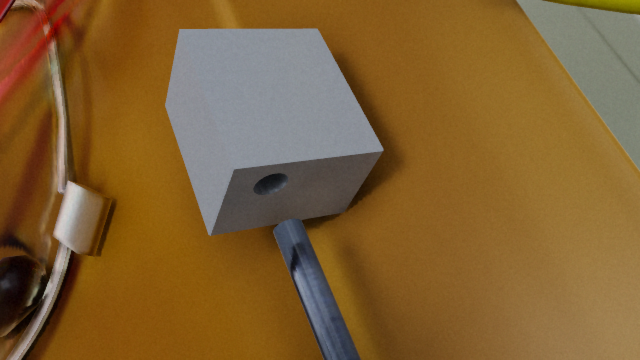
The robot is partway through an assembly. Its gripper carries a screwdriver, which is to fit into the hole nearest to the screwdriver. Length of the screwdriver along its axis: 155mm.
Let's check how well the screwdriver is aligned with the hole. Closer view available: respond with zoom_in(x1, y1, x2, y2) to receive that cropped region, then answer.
zoom_in(220, 130, 430, 340)
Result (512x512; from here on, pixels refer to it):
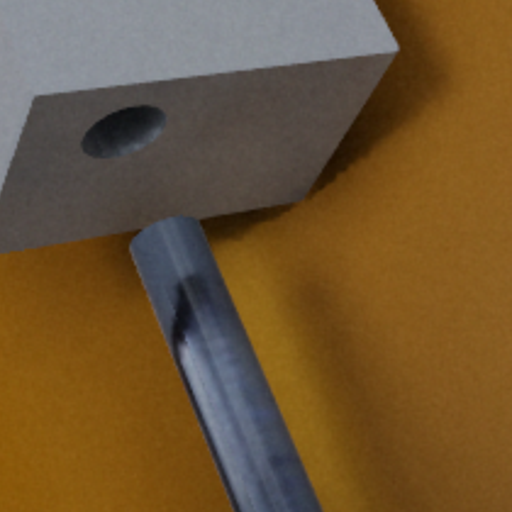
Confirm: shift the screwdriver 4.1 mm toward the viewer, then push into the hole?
Yes. It's already straight, so go ahead.
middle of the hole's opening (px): [124, 132]
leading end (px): [164, 236]
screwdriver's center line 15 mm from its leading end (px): [222, 375]
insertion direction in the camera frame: [-0.37, -0.80, 0.47]
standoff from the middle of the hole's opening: 9.8 mm
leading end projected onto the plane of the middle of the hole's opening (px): [129, 152]
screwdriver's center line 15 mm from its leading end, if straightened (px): [222, 375]
